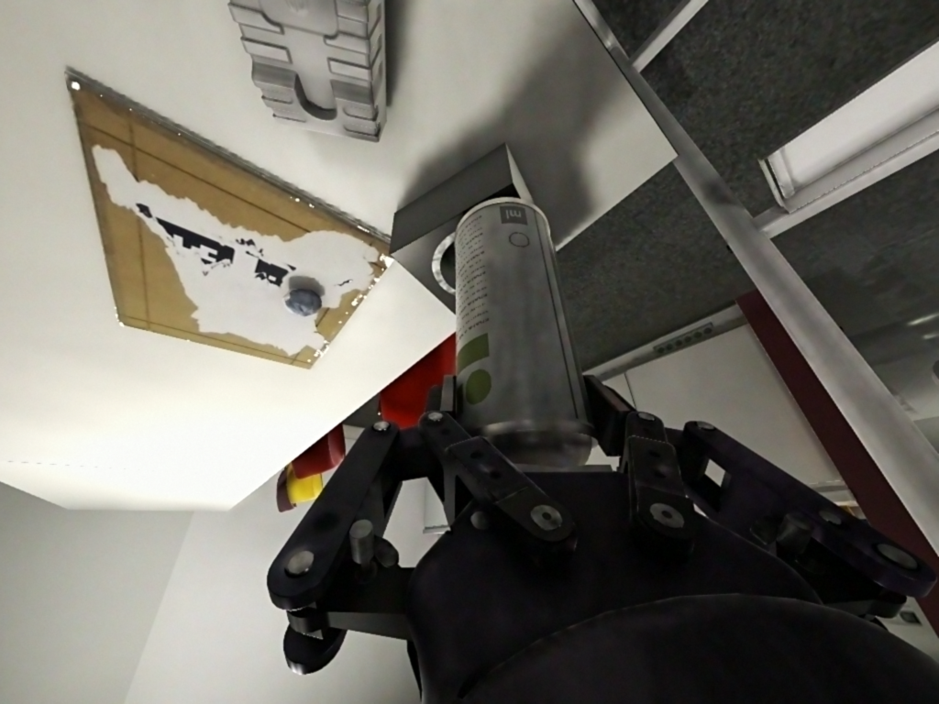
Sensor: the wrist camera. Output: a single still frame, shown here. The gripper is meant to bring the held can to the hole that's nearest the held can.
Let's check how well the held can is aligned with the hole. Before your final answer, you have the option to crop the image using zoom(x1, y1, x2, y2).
zoom(280, 30, 770, 520)
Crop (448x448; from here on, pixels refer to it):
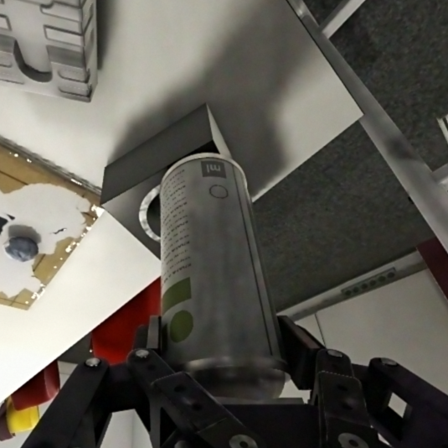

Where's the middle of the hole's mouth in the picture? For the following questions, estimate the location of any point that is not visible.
(186, 217)

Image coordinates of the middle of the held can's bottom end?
(202, 192)

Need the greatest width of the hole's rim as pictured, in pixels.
80 px

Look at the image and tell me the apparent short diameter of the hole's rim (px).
59 px

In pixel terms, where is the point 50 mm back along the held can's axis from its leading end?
(208, 243)

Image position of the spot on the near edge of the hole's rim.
(181, 184)

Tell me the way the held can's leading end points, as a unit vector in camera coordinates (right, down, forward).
[-0.03, -0.86, 0.51]

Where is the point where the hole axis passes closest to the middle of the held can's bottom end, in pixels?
(187, 224)

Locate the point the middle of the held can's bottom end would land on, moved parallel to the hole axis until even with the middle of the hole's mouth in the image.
(201, 184)

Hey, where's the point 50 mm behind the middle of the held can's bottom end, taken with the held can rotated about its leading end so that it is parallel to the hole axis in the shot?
(209, 243)

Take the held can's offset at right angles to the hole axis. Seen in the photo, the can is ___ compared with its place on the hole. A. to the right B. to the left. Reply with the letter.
A

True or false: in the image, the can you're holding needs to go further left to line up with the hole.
True

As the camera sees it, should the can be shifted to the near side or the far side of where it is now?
the far side

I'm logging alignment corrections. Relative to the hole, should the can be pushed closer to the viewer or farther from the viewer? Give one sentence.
It should be pushed farther from the viewer.

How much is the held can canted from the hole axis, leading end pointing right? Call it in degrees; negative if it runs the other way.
0.7
